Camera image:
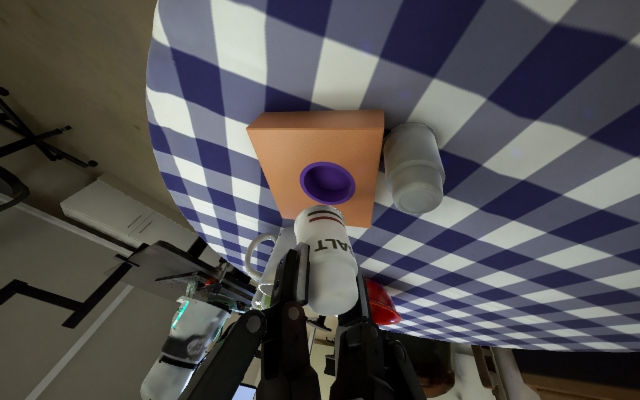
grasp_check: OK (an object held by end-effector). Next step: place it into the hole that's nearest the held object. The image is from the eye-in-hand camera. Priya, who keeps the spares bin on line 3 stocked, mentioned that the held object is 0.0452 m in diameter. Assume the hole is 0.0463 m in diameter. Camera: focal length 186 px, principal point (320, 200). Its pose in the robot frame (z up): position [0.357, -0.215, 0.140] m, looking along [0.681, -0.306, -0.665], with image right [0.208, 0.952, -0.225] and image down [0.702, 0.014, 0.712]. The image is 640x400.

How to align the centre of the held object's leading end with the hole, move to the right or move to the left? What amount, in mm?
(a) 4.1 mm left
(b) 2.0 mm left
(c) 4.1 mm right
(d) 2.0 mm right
a
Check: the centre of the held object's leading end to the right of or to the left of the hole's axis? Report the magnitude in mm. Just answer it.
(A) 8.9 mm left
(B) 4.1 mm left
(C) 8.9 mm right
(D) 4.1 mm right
D
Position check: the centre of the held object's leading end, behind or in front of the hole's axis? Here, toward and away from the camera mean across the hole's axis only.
behind
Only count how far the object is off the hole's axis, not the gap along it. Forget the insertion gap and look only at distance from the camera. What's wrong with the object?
Too far from the camera.
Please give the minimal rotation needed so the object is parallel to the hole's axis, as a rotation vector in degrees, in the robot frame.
[23, 12, 0]
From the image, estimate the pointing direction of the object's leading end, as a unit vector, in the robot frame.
[0.20, -0.38, -0.90]
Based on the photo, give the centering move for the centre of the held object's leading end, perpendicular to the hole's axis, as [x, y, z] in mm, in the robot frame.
[-13.9, 1.3, 0.0]
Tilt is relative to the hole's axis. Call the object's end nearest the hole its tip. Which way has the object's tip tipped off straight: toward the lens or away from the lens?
Away from the lens, by 20°.
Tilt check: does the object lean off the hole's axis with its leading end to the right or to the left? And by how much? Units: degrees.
16° left
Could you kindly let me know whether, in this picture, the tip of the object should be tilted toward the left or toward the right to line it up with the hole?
The tip should be tilted toward the right.
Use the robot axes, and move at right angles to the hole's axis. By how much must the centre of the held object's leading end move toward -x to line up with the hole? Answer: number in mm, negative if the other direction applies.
+13.9
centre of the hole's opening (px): (326, 185)
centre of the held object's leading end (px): (319, 225)
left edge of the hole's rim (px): (303, 178)
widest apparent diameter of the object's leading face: 51 px
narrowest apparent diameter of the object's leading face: 40 px
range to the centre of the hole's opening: 18.1 cm
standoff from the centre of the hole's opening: 37.8 mm
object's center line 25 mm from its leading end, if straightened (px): (312, 250)
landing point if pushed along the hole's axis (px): (328, 195)
